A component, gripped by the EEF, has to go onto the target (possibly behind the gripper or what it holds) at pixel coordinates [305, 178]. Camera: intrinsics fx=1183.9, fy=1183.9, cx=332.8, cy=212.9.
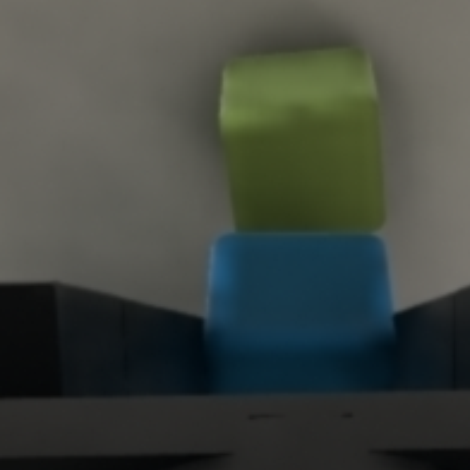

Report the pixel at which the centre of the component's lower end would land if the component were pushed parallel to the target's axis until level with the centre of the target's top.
(296,227)
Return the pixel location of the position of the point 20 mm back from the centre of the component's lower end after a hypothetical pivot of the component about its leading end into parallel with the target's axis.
(301,369)
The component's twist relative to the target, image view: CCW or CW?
CW
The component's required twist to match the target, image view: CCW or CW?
CCW
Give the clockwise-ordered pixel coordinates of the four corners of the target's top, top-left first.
(221,117), (376,103), (384,234), (238,247)
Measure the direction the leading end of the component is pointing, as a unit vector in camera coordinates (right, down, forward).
[-0.03, -0.56, 0.83]
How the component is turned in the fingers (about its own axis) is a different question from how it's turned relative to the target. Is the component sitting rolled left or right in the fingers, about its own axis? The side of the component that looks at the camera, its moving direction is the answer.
Right
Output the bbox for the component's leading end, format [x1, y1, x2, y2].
[214, 226, 384, 354]
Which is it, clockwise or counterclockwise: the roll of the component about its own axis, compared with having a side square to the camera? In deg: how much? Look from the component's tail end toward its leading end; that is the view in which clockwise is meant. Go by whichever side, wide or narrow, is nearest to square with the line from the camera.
Clockwise, 1 degree
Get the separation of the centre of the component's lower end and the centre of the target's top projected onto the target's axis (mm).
20.7 mm
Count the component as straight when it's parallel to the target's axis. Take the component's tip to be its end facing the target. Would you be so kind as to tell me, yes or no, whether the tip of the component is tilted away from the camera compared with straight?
No
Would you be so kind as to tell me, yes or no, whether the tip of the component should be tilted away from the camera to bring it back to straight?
Yes
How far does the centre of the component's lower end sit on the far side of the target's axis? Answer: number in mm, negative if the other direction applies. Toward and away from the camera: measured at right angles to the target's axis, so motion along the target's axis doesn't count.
9.6
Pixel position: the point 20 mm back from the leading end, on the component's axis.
(299,379)
